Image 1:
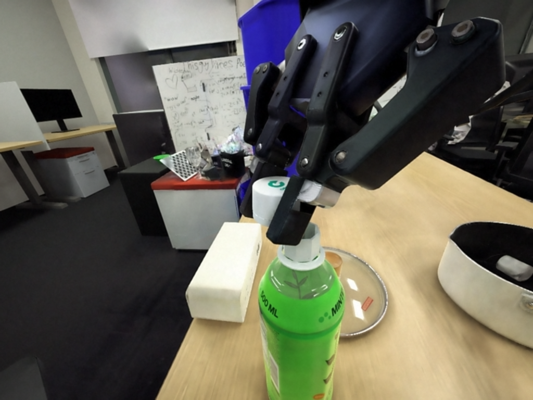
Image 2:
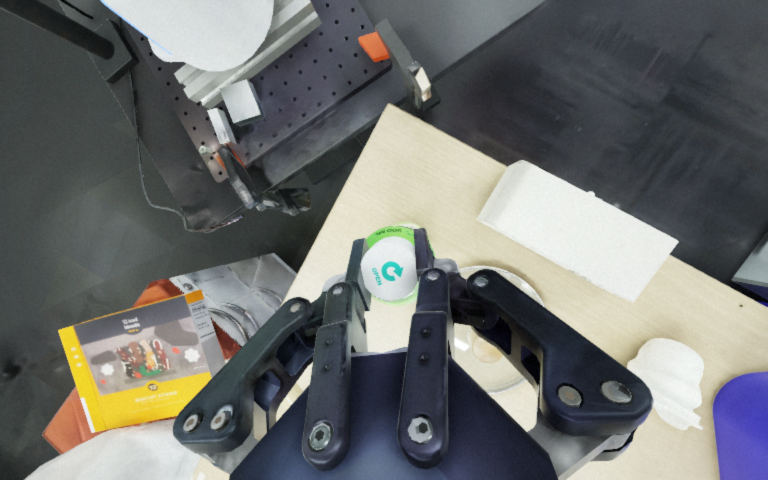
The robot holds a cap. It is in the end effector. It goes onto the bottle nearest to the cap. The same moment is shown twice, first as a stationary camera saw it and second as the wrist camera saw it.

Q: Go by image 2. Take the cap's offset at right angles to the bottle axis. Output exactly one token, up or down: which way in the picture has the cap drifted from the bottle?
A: up
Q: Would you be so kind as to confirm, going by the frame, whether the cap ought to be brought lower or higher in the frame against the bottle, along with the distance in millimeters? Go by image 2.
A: Lower, 14.5 mm
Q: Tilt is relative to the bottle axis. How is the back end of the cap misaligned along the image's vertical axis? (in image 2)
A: Tilted down
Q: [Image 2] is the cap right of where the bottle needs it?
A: yes
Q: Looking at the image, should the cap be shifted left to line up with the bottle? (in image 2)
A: Yes
